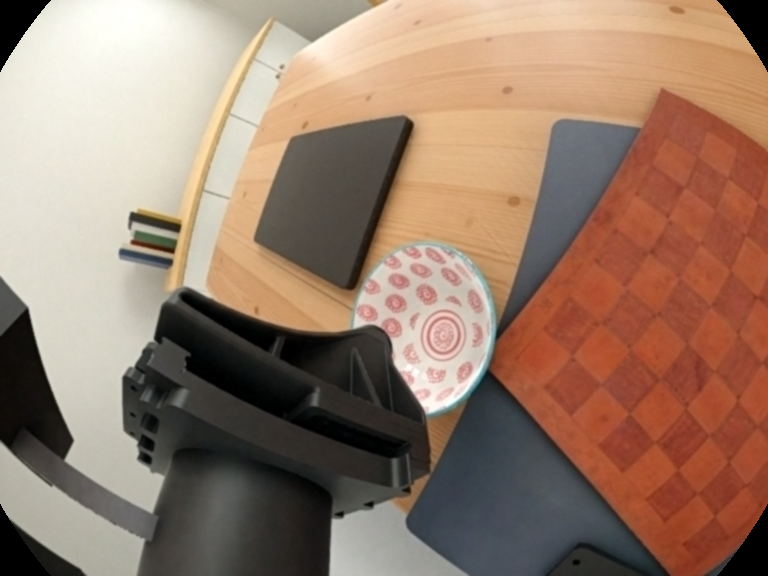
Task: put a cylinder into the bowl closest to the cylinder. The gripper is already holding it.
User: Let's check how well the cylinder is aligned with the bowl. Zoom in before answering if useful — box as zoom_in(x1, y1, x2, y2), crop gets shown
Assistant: zoom_in(190, 150, 560, 520)
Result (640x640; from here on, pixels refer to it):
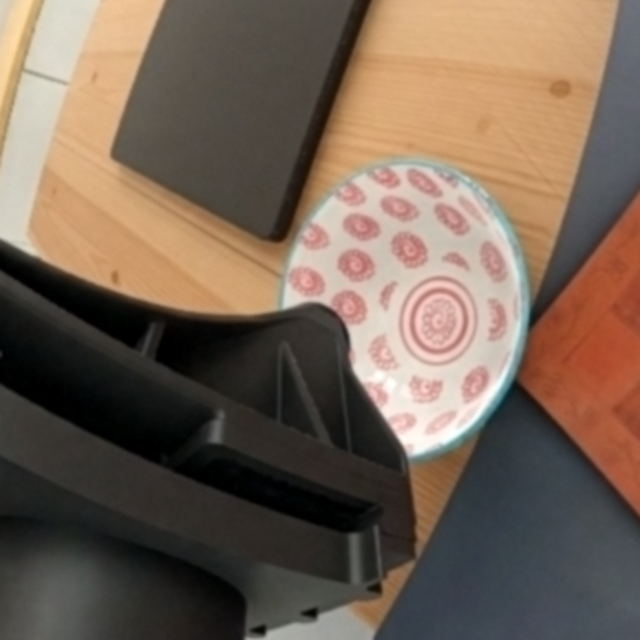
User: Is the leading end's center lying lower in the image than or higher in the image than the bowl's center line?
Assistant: Lower
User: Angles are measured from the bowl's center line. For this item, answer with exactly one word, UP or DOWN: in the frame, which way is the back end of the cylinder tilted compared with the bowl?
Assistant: DOWN
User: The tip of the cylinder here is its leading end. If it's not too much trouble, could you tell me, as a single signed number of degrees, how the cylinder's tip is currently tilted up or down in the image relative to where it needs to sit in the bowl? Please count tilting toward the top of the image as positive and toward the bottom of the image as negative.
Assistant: +15°
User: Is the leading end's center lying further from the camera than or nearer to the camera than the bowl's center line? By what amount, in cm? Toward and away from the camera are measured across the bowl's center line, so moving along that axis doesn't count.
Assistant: Further, 1.1 cm
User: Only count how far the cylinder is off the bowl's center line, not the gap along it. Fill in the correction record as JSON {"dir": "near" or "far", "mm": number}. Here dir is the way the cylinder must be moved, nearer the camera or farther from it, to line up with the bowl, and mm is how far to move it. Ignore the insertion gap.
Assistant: {"dir": "near", "mm": 11}
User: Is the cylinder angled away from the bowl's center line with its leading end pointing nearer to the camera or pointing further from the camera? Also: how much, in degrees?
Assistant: Further, 13 degrees
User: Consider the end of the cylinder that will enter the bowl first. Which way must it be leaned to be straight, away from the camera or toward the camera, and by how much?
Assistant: Toward the camera, 13°
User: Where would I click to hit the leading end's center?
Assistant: (317, 339)
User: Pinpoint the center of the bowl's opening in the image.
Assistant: (381, 309)
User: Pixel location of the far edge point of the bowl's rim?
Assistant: (281, 306)
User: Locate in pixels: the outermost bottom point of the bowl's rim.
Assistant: (372, 454)
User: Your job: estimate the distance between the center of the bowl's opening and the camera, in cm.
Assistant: 20.4 cm
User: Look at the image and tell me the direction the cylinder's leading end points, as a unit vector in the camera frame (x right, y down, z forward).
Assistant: [0.48, -0.09, 0.87]
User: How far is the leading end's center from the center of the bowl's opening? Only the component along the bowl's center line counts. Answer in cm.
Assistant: 2.4 cm
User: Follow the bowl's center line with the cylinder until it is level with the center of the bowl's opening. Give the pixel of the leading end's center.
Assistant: (358, 340)
